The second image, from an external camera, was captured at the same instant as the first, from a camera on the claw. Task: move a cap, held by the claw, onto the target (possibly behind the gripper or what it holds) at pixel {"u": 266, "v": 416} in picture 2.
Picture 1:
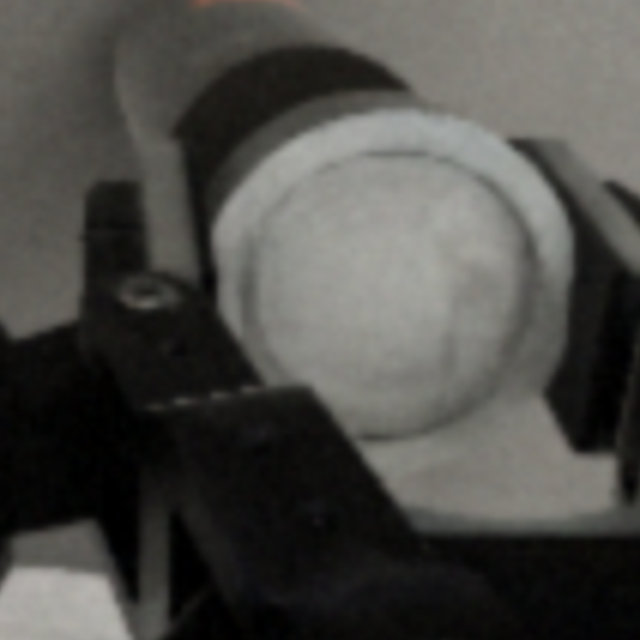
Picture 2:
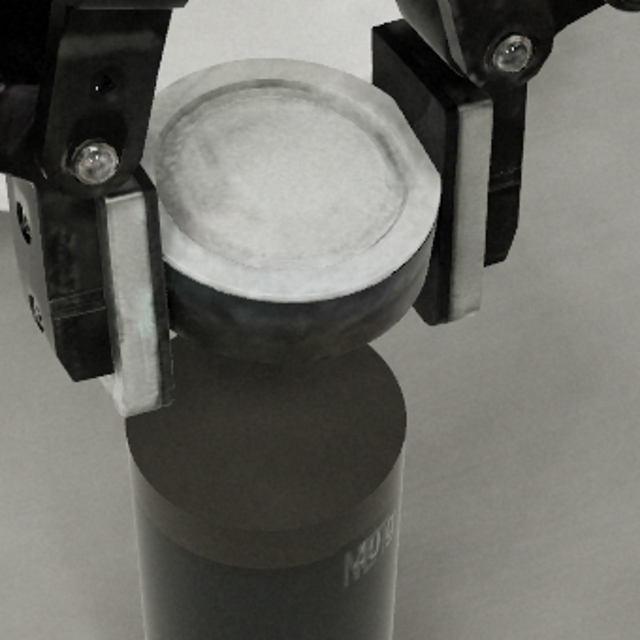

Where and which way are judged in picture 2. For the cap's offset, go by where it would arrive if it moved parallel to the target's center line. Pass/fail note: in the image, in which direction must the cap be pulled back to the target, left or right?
Left
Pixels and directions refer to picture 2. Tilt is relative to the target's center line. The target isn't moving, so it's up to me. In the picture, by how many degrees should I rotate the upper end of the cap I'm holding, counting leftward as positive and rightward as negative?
4°
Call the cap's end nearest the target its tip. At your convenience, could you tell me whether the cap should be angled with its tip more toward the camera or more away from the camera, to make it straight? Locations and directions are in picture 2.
Toward
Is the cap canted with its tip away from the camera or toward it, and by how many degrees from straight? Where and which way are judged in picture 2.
Tip away from the camera, 2°
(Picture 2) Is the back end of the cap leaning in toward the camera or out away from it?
toward
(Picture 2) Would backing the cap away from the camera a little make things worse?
No
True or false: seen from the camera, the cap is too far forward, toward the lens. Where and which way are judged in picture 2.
True
